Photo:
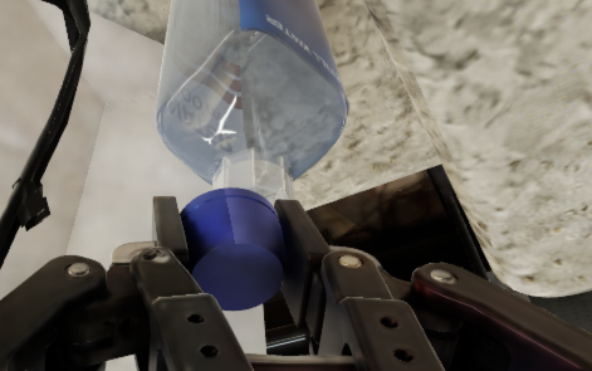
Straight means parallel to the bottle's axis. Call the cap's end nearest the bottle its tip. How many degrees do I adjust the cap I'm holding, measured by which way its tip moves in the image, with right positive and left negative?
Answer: 8°
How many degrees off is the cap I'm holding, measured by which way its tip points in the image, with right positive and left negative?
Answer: -8°
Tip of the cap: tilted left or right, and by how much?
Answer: Left by 8°
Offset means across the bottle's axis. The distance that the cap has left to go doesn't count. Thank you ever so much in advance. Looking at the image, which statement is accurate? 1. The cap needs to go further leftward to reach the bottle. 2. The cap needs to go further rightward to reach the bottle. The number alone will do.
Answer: 2
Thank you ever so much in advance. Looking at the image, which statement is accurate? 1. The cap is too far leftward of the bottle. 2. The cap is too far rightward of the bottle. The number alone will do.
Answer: 1
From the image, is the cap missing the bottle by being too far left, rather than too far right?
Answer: Yes
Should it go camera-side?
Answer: No.
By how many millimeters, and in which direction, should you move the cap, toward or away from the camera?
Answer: 3 mm away from the camera
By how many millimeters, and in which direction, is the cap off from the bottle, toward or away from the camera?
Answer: 3 mm toward the camera
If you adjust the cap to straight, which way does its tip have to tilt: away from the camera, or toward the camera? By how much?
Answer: Toward the camera, 8 degrees
